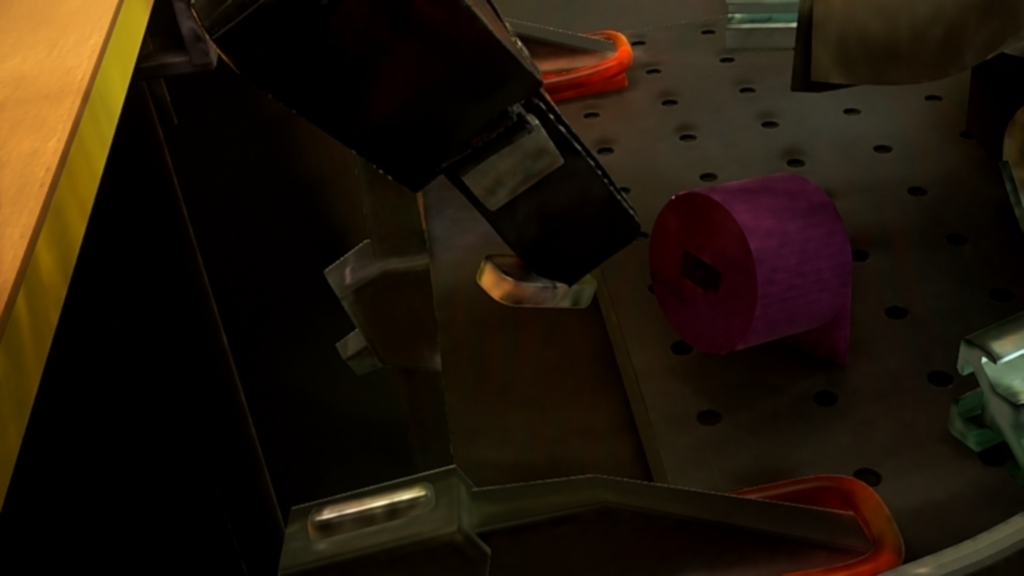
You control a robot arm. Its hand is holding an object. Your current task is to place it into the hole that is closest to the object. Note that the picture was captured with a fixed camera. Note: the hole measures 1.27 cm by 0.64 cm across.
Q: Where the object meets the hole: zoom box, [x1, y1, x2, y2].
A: [400, 150, 790, 540]
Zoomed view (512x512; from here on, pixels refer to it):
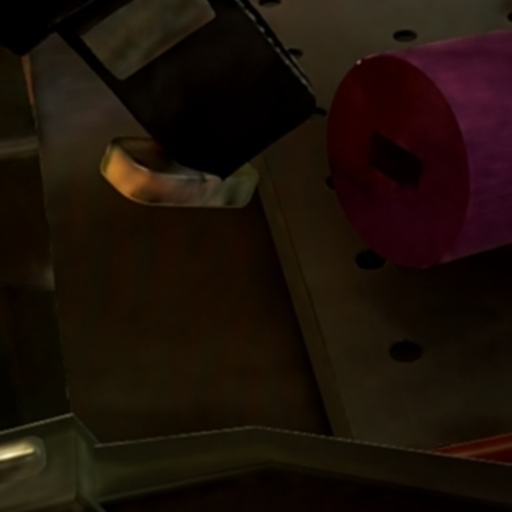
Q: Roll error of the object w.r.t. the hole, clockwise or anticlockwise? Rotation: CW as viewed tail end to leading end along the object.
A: Clockwise
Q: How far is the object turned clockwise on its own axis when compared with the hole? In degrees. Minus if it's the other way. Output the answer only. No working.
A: 7
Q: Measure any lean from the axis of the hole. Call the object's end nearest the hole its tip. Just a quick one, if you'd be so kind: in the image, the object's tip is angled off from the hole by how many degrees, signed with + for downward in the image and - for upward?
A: +11°
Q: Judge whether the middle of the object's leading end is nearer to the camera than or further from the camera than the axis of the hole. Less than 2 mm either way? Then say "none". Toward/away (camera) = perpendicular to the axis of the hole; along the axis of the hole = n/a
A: Further
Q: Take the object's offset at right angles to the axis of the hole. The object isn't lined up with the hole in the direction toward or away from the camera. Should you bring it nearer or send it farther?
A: Nearer
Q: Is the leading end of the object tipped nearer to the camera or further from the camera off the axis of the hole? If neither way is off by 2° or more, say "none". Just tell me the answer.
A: Further
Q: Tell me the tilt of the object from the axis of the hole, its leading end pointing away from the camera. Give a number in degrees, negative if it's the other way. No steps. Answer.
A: 13
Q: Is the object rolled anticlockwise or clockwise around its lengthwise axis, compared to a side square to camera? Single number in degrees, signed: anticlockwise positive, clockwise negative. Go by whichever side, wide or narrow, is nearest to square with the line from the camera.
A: -30
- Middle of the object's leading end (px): [240, 175]
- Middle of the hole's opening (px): [394, 161]
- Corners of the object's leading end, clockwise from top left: [228, 144], [266, 177], [252, 206], [214, 173]
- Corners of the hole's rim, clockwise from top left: [372, 128], [423, 160], [416, 196], [366, 163]
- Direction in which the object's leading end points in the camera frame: [0.74, 0.03, 0.68]
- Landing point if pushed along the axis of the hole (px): [374, 144]
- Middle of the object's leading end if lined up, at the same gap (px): [259, 194]
